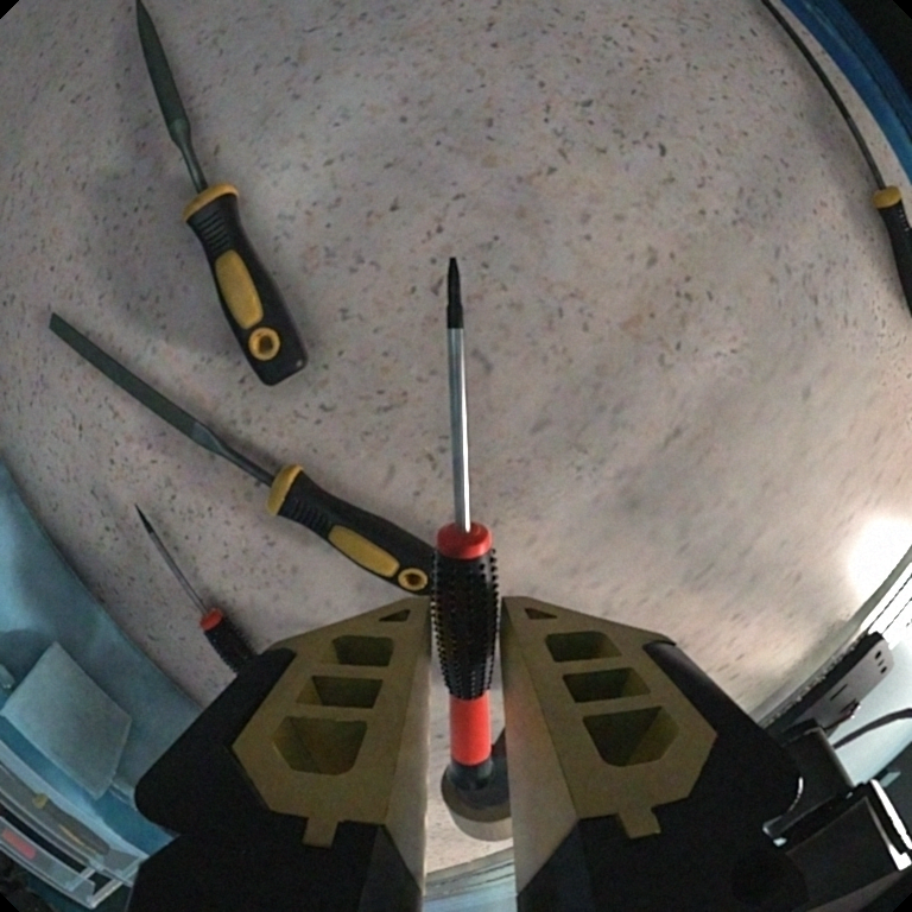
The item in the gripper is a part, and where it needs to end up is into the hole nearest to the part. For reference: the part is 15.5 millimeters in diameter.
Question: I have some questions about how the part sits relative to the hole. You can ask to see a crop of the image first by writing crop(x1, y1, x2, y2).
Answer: crop(390, 670, 560, 840)
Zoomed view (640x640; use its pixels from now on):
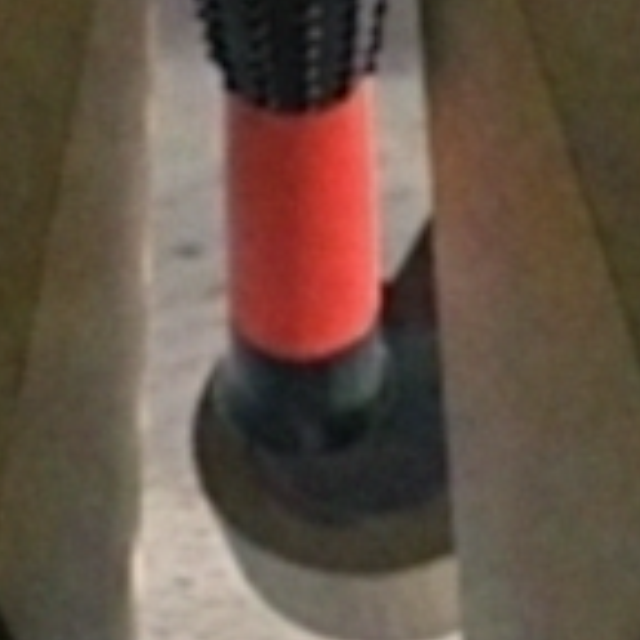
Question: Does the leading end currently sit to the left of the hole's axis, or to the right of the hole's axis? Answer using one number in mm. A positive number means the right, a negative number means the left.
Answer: -4.8
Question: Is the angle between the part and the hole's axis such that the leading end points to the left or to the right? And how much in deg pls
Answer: Left, 6.9°
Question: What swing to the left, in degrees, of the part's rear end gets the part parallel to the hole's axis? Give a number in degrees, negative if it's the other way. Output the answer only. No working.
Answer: 6.9
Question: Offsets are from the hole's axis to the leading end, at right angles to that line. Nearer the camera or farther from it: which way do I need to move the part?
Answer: Nearer the camera.
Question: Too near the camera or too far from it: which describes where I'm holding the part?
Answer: Too far from it.
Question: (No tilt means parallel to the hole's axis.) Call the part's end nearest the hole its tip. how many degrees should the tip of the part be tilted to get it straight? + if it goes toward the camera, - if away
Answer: +1.6°
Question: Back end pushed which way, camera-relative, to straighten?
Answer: Away from the camera.
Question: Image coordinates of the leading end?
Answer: (305, 392)
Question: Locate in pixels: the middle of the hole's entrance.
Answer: (371, 420)
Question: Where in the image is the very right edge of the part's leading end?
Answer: (391, 374)
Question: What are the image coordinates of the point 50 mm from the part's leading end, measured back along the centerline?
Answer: (294, 48)
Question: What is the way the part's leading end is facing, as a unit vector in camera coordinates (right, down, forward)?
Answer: [0.04, 0.94, 0.34]
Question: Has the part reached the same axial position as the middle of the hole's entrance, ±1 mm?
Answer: Yes
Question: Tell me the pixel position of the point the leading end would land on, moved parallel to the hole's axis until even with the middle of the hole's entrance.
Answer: (306, 396)
